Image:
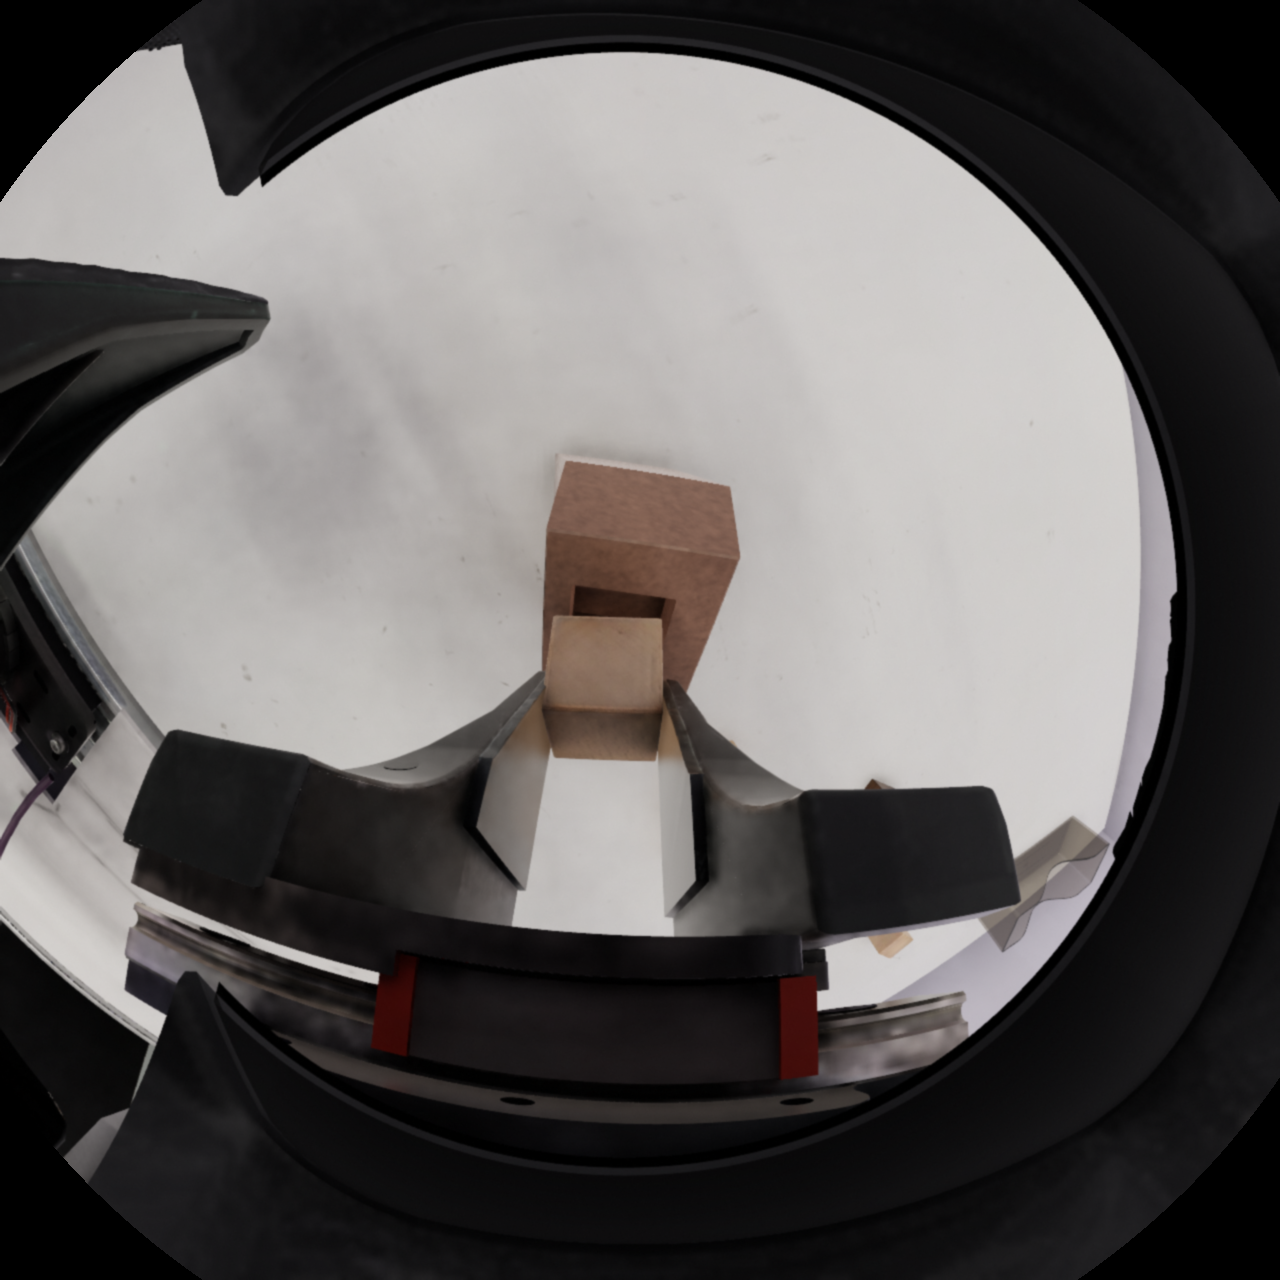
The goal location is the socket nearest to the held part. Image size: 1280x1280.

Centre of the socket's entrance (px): [618, 626]
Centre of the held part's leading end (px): [608, 647]
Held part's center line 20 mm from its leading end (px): [604, 705]
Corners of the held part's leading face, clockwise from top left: [553, 614], [662, 617], [656, 676], [562, 673]
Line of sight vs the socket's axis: 48.9 degrees
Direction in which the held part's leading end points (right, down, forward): [0.02, -0.80, 0.60]
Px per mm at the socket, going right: 3.1
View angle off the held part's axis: 54.3 degrees
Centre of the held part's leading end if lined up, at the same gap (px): [615, 658]
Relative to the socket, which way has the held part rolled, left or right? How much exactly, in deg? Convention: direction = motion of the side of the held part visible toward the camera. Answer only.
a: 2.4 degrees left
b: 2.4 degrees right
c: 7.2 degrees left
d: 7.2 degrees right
c
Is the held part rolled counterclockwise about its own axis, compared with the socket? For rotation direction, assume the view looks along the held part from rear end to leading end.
Yes
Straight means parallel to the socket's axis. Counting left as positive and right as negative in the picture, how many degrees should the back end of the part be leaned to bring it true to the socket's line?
1.9°
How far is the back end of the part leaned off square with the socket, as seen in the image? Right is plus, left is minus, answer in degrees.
1.9°
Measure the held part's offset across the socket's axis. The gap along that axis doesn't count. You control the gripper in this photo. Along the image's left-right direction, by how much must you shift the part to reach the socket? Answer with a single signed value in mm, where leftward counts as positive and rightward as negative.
-2.3 mm
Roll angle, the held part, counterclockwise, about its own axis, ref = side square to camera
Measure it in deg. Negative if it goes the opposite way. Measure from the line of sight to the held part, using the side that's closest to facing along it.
3.1
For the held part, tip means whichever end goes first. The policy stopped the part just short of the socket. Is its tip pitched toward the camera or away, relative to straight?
Its tip is pitched toward the camera.
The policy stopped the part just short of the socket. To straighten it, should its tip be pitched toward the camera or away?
Its tip should be pitched away from the camera.
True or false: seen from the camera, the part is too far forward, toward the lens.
True
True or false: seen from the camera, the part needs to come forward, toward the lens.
False
